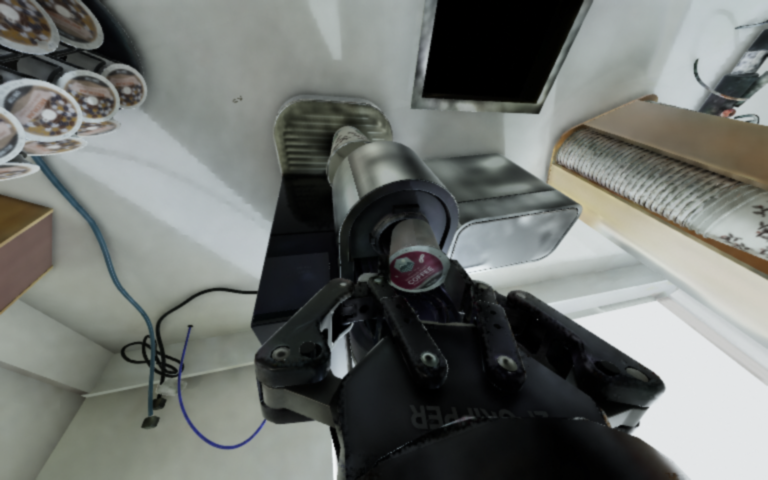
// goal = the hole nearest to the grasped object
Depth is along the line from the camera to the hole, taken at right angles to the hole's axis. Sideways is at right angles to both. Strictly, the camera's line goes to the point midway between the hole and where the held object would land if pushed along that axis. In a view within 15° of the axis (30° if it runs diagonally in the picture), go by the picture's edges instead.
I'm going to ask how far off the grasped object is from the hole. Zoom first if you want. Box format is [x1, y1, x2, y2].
[340, 170, 470, 300]
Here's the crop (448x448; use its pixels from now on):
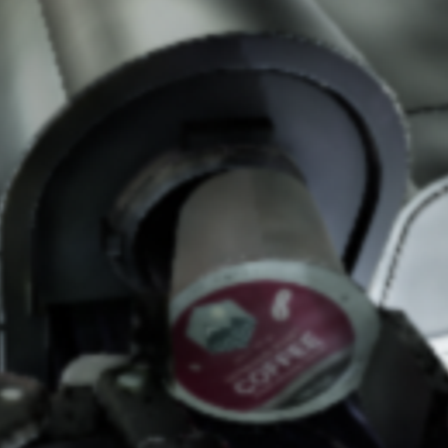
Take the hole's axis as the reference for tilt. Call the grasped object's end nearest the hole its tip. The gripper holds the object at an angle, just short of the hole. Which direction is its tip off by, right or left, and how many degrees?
Right, 11.2 degrees
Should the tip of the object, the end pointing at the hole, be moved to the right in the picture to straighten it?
No
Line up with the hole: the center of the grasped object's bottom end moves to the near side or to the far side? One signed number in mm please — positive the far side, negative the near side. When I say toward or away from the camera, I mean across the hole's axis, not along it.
4.6
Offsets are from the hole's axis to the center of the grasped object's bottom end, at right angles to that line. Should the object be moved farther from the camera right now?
Yes
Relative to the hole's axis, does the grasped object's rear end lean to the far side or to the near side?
near side
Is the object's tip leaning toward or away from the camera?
It's leaning away from the camera.
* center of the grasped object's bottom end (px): (248, 225)
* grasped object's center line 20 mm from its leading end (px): (255, 274)
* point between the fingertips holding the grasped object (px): (261, 333)
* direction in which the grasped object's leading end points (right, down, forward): [0.02, -0.61, 0.79]
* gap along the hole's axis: 5.7 mm
